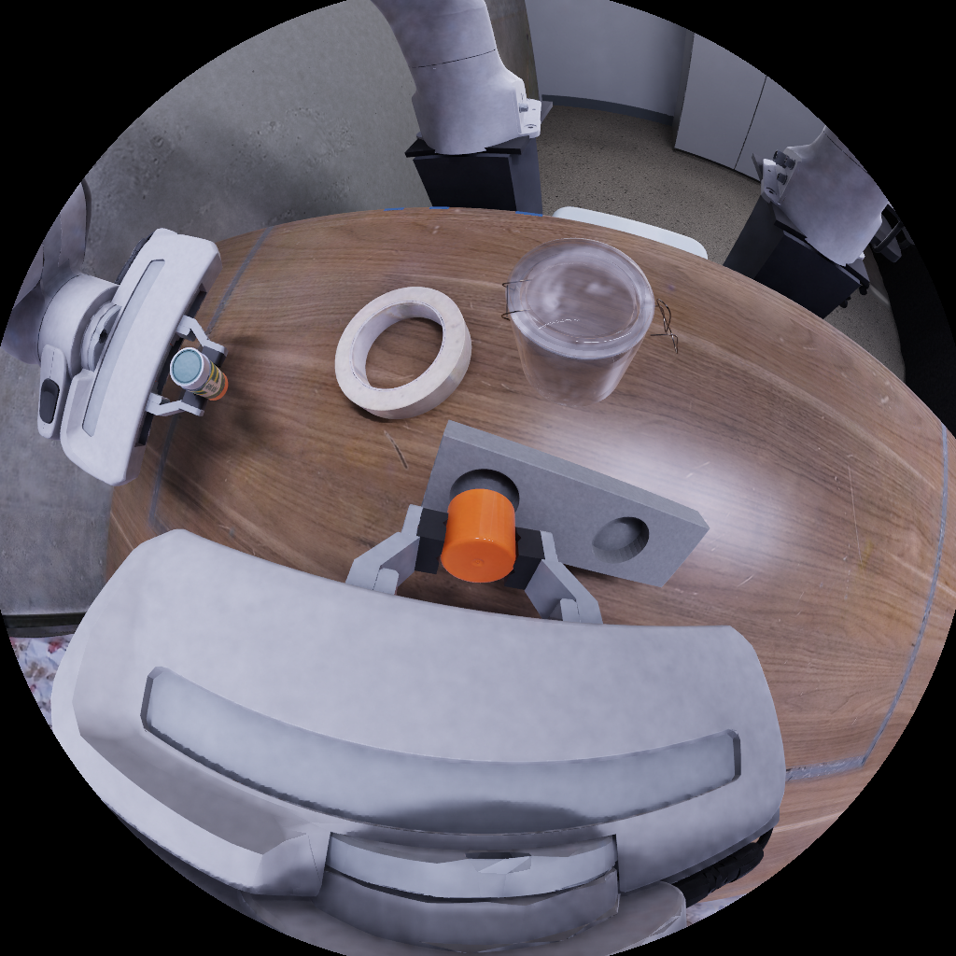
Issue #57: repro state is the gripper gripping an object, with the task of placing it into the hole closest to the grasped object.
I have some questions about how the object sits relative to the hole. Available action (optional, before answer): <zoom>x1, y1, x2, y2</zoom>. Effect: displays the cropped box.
<zoom>400, 390, 590, 580</zoom>
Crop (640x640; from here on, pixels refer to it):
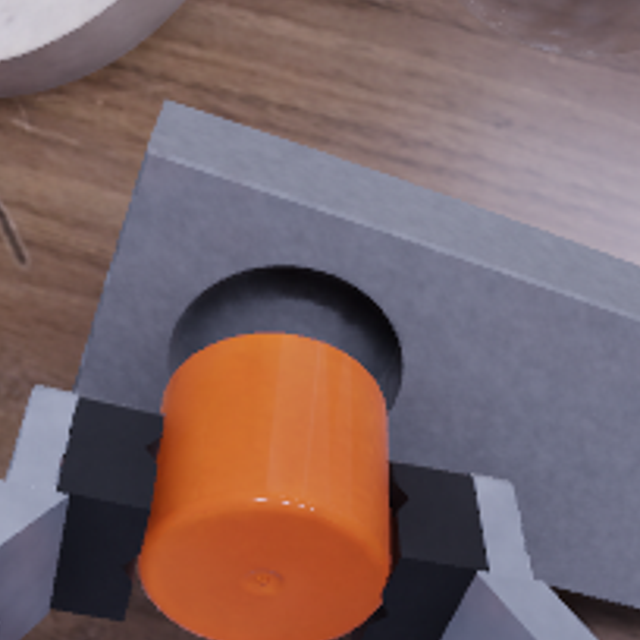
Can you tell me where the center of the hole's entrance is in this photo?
[284, 369]
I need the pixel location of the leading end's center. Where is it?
[274, 417]
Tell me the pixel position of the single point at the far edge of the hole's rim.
[277, 461]
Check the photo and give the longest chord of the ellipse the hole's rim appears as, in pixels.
236 px
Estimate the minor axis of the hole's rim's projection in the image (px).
195 px
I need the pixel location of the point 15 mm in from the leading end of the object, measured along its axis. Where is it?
[267, 515]
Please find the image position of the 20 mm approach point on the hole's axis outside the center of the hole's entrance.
[277, 466]
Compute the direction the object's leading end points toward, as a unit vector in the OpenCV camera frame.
[0.05, -0.63, 0.77]
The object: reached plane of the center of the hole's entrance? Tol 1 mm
no
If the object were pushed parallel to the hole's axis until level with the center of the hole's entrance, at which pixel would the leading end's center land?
[280, 348]
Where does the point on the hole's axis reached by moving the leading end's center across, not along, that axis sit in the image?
[279, 440]
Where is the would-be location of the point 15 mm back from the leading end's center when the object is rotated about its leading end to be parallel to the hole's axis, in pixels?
[266, 500]
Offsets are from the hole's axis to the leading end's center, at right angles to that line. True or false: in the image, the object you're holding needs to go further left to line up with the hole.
False
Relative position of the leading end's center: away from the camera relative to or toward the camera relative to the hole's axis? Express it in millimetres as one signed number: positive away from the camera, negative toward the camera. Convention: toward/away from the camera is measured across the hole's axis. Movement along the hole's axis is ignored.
-3
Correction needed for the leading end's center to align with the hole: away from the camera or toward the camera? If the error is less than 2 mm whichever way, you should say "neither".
away
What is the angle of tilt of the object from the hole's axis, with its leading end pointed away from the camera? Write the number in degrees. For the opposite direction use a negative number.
-8.7
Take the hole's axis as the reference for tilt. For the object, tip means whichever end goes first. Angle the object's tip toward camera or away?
away
